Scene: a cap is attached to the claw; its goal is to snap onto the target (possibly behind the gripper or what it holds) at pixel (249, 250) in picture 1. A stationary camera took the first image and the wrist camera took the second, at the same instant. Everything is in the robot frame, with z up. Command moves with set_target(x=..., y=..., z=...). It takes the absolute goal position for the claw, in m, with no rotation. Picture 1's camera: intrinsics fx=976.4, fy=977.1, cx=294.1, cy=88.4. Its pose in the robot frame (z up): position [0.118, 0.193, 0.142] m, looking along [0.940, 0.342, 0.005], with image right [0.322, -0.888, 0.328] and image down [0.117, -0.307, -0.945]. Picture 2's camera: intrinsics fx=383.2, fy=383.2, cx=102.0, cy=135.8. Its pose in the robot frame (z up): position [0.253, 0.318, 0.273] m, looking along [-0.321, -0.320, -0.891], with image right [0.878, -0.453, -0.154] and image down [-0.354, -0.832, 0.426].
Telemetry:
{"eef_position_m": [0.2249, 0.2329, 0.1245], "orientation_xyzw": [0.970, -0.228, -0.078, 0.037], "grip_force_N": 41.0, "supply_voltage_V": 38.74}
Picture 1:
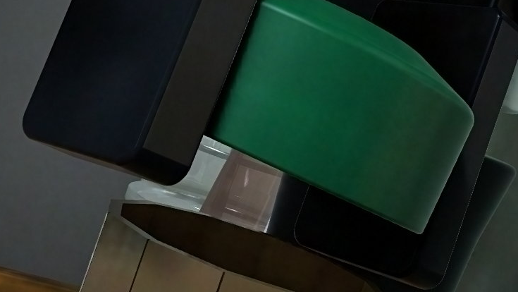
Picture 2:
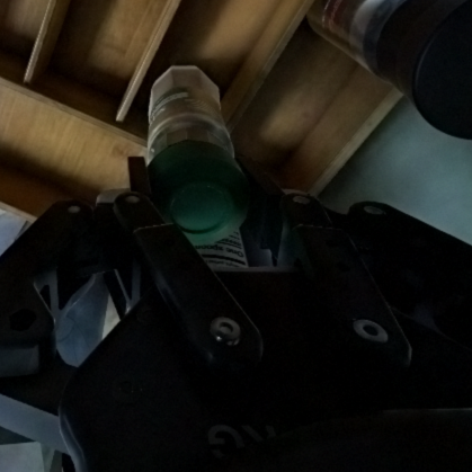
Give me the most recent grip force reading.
41.0 N
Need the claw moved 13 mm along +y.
set_target(x=0.2249, y=0.2459, z=0.1245)
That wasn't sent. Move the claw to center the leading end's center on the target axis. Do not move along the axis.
set_target(x=0.2247, y=0.2309, z=0.1245)
